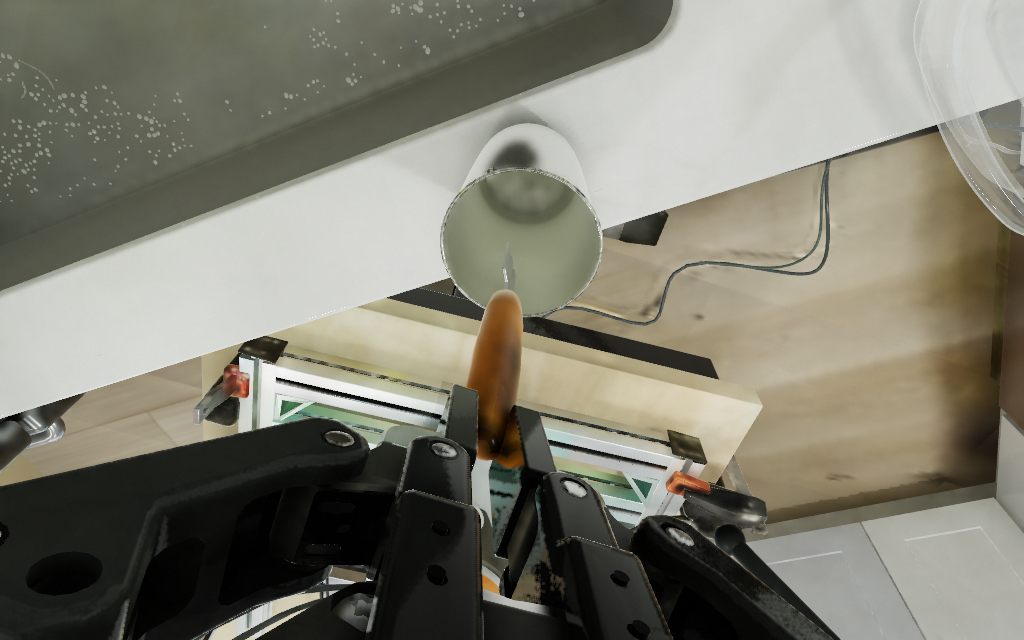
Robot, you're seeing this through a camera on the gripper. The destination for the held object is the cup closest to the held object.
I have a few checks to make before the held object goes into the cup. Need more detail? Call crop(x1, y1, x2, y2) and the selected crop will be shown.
crop(340, 130, 660, 450)
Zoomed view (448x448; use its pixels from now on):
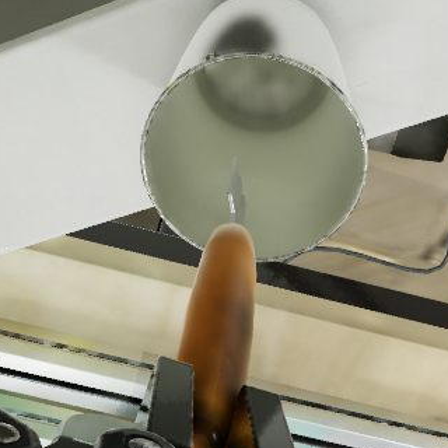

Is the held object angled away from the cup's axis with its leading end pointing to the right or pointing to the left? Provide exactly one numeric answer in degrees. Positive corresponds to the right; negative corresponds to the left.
1

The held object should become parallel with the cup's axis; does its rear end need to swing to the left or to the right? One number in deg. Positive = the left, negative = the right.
-1
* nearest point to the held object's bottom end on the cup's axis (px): x=253, y=167
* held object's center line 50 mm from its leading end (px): x=225, y=269

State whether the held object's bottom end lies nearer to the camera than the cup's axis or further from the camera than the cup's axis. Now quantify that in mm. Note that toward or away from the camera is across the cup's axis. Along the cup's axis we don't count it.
further, 5 mm

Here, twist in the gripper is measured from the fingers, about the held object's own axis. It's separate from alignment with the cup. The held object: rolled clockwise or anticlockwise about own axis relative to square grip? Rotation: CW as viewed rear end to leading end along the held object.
anticlockwise

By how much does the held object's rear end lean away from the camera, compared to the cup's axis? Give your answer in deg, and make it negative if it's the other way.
0

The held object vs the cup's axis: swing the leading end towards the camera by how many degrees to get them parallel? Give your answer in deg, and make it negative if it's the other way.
0
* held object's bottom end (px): x=240, y=180
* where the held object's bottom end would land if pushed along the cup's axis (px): x=240, y=178
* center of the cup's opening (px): x=253, y=165
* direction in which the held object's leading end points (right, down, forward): [0.07, -0.51, 0.85]
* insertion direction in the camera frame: [0.05, -0.52, 0.85]
